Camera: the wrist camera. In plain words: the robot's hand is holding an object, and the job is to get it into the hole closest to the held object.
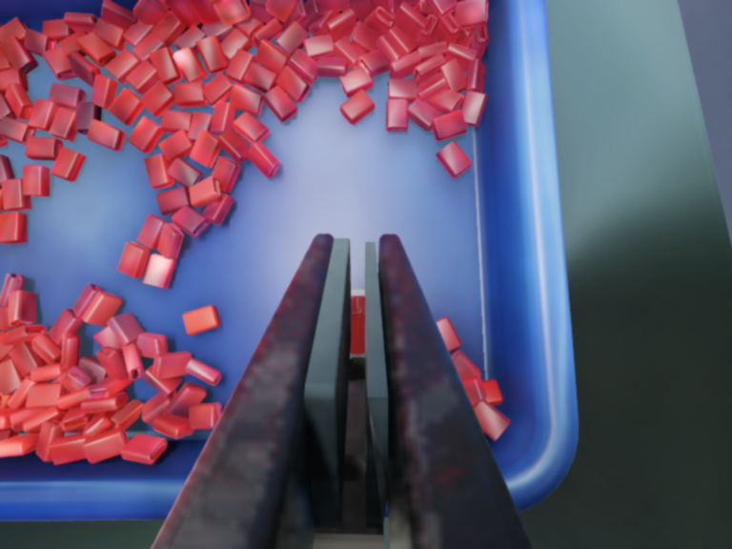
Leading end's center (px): [357, 344]
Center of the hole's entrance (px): [358, 368]
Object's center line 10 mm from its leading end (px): [357, 309]
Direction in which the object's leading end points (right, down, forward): [0.00, 0.84, 0.54]
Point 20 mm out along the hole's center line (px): [356, 292]
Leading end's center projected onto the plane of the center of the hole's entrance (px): [358, 369]

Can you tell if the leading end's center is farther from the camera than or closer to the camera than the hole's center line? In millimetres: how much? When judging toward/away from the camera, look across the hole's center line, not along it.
Closer, 0.1 mm

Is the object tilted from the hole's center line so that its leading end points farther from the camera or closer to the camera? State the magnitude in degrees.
Farther, 9°

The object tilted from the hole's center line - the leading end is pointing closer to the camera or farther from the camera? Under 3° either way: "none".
Farther

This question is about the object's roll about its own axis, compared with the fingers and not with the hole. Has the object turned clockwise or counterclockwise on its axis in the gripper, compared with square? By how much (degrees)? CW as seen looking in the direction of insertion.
Clockwise, 1°

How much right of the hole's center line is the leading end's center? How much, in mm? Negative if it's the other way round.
0.0

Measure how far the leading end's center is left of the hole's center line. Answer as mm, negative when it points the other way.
0.0
